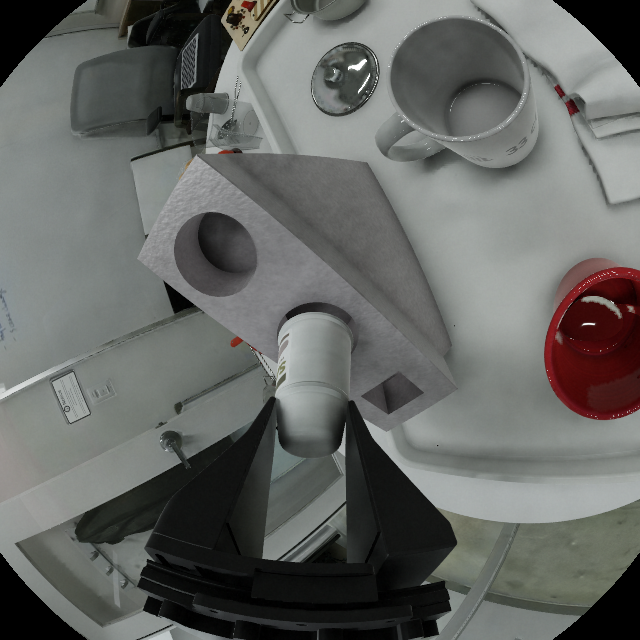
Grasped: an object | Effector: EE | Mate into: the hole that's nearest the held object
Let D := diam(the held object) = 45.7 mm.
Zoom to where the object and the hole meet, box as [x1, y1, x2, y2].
[200, 240, 450, 490]
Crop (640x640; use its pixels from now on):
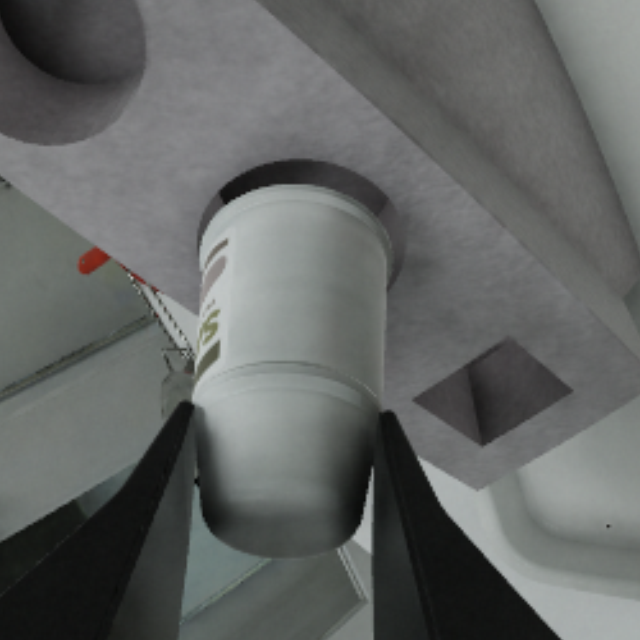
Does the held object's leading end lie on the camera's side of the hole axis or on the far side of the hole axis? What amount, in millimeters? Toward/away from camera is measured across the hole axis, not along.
0 mm
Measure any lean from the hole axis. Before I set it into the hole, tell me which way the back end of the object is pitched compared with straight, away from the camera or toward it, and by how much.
Away from the camera by 6°
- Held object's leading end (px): [296, 259]
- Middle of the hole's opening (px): [301, 250]
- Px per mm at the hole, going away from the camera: 3.3
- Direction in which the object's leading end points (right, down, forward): [0.02, -0.63, 0.78]
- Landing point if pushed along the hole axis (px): [296, 250]
